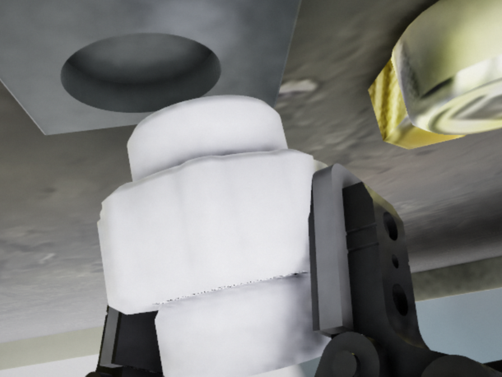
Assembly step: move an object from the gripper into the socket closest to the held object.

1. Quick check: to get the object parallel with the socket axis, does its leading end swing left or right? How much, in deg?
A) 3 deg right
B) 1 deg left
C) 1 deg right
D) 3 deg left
A
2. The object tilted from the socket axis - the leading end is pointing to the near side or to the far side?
near side
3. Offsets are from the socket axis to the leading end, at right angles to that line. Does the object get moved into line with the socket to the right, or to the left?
left
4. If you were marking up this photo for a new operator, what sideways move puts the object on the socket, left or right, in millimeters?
Left, 15.0 mm
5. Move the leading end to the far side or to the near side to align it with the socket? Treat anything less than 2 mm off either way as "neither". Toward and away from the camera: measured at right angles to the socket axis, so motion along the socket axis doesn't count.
neither
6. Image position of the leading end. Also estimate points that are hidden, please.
(203, 126)
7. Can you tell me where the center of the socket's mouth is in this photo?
(143, 78)
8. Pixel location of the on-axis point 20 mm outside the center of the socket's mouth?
(150, 142)
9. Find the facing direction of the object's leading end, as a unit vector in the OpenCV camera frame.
[-0.21, -0.95, 0.25]
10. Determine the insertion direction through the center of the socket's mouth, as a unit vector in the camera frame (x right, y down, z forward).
[-0.16, -0.94, 0.29]
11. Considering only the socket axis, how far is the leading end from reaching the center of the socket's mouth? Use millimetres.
17.0 mm
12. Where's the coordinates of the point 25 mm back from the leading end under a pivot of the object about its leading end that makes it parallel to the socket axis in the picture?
(215, 212)
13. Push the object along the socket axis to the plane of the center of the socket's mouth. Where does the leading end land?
(195, 73)
